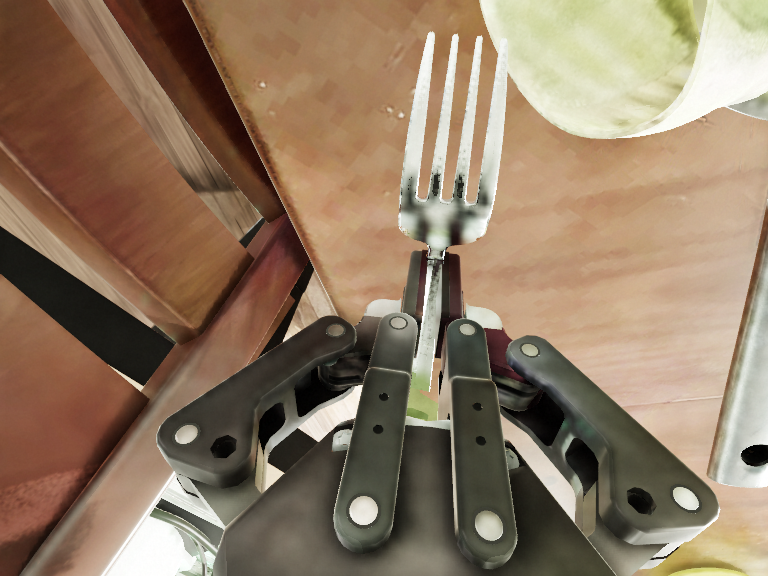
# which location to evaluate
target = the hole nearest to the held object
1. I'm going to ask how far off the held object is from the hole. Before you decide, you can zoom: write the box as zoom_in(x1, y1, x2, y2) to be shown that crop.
zoom_in(300, 290, 500, 490)
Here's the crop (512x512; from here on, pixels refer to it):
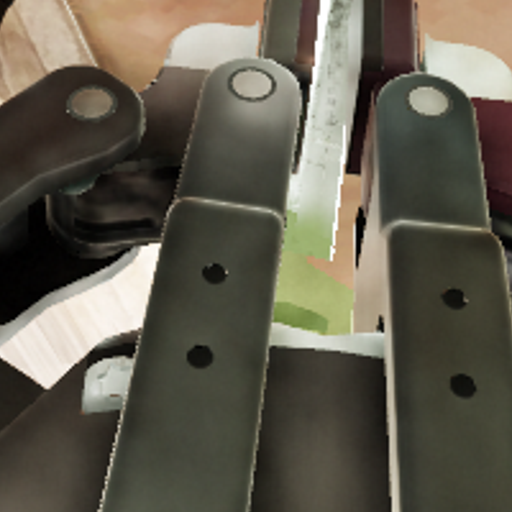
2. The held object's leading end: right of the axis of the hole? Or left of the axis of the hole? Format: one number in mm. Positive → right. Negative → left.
0.1
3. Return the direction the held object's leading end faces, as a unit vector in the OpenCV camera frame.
[-0.01, 0.60, 0.80]
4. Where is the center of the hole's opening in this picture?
[282, 313]
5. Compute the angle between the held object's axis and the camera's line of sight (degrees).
25
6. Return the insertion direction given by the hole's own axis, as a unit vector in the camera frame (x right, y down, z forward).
[-0.04, 0.79, 0.62]
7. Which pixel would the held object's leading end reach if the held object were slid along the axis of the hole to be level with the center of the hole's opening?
[283, 313]
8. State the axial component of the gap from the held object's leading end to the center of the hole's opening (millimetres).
22.5
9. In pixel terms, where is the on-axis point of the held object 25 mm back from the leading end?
[299, 199]
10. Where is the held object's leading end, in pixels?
[291, 251]
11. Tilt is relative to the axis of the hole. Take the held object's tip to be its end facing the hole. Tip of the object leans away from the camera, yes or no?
Yes
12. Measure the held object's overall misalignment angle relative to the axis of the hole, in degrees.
15
